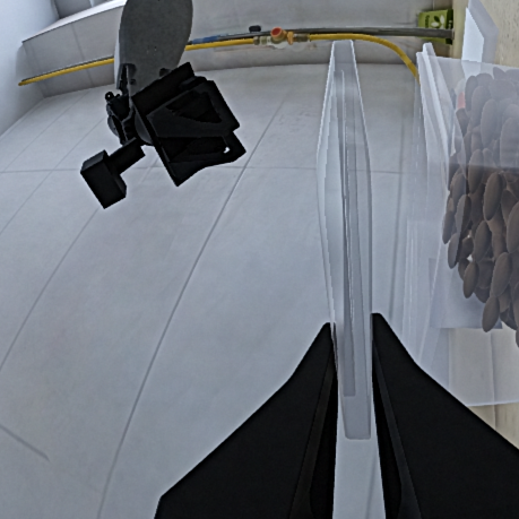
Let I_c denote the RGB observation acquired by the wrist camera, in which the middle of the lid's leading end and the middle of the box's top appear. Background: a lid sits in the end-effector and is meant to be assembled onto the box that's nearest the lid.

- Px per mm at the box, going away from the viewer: 0.1
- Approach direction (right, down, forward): [0.99, 0.06, -0.13]
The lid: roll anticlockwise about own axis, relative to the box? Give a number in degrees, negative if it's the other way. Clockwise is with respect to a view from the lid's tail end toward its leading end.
0
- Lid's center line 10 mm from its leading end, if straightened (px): x=338, y=207
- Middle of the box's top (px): x=414, y=205
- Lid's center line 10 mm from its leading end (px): x=338, y=209
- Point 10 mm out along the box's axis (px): x=393, y=204
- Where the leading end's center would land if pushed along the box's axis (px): x=415, y=212
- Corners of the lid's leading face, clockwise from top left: x=351, y=36, x=371, y=167, x=370, y=447, x=358, y=219
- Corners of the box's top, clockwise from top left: x=417, y=48, x=433, y=174, x=397, y=420, x=408, y=214
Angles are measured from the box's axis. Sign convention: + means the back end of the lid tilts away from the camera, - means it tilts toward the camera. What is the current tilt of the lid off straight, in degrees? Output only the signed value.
-7
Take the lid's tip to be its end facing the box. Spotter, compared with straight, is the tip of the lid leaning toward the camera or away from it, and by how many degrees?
Away from the camera, 7°
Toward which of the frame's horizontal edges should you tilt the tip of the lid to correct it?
Toward the bottom edge
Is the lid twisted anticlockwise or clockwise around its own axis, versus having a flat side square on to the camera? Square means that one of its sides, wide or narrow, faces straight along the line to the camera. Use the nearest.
Clockwise
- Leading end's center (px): x=360, y=208
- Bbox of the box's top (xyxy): [397, 48, 433, 420]
